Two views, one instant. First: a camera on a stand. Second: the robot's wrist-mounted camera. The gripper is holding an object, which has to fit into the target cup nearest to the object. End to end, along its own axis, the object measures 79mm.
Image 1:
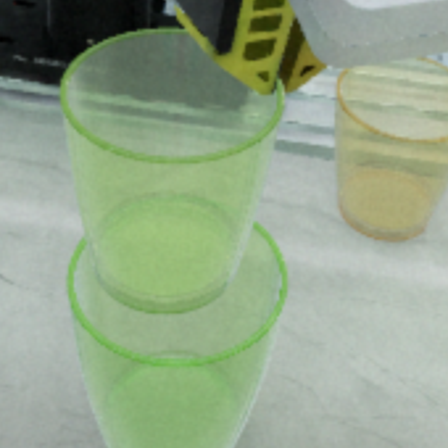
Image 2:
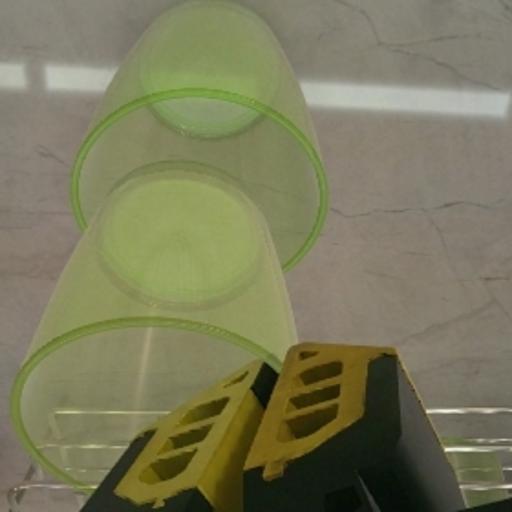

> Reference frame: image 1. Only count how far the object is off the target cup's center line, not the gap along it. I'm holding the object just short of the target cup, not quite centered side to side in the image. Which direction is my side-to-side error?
Leftward.

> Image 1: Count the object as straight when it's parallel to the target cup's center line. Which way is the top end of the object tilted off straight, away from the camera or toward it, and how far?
Away from the camera, 2 degrees

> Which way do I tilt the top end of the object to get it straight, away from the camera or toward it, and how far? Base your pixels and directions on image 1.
Toward the camera, 2 degrees

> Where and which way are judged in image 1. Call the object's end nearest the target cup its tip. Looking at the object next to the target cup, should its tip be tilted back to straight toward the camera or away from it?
Its tip should be tilted back away from the camera.

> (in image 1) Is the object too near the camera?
Yes
